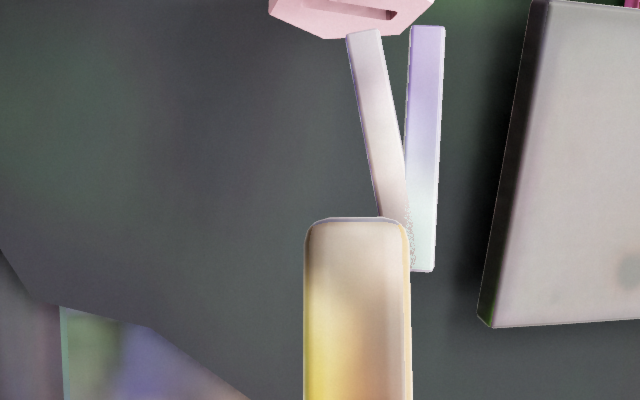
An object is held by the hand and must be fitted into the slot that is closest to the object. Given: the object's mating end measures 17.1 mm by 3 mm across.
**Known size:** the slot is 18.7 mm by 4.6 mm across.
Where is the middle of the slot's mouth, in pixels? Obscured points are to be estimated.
(349, 9)
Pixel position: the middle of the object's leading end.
(395, 27)
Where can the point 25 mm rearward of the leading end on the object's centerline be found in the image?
(396, 168)
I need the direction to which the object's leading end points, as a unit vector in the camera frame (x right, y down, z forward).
[0.01, -0.98, 0.18]
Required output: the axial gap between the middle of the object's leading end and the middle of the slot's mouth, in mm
8 mm
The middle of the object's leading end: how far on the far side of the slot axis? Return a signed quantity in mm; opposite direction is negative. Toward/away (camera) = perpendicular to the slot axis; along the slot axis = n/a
-11
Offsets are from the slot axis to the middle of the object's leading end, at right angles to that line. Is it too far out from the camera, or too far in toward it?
Too far in toward the camera, 11 mm.
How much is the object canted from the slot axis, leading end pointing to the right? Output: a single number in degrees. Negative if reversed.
-1
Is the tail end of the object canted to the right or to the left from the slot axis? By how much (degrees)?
Right, 1°
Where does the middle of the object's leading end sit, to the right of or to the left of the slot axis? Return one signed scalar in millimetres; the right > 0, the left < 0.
+8
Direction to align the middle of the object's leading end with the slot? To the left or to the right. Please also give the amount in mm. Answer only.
Left, 8 mm
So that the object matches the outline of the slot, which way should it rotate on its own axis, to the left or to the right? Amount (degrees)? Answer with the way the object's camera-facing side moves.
Right, 21°
